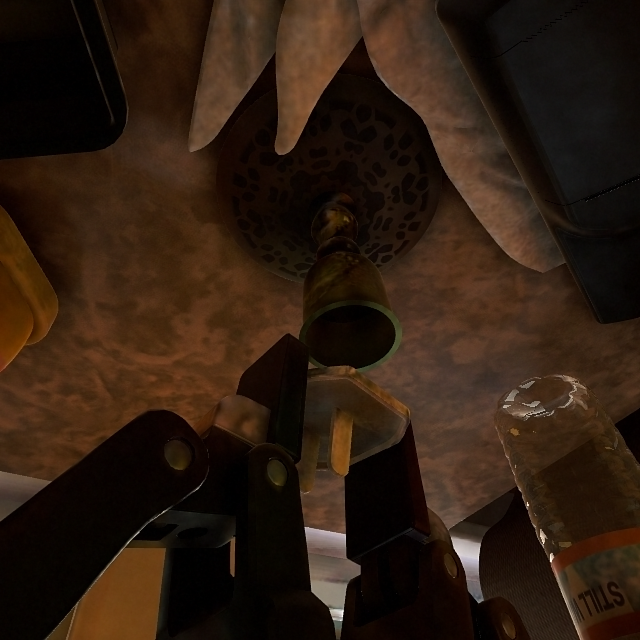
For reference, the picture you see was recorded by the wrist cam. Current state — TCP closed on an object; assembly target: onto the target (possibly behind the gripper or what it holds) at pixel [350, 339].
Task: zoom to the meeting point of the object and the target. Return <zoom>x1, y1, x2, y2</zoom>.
<zoom>210, 250, 480, 520</zoom>
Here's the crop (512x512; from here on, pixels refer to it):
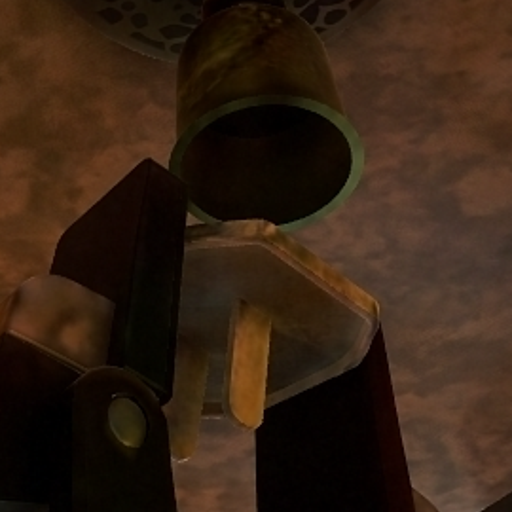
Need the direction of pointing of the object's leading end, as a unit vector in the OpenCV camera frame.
[0.11, -0.66, 0.75]
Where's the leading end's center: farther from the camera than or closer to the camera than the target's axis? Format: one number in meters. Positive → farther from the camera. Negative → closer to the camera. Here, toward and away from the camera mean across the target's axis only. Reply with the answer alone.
0.010
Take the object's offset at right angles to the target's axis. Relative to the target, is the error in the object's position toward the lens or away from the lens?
Away from the lens
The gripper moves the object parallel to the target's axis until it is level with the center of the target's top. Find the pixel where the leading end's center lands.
[214, 220]
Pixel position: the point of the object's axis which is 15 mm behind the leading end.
[209, 413]
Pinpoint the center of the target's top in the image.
[265, 170]
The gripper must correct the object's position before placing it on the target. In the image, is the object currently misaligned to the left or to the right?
To the left
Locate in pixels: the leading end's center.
[221, 319]
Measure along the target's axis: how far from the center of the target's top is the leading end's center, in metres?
0.019 m
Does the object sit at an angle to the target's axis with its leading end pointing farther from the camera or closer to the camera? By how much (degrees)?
Farther, 2°
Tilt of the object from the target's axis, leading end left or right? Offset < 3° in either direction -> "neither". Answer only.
Right
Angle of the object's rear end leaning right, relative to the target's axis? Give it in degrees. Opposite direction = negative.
-9
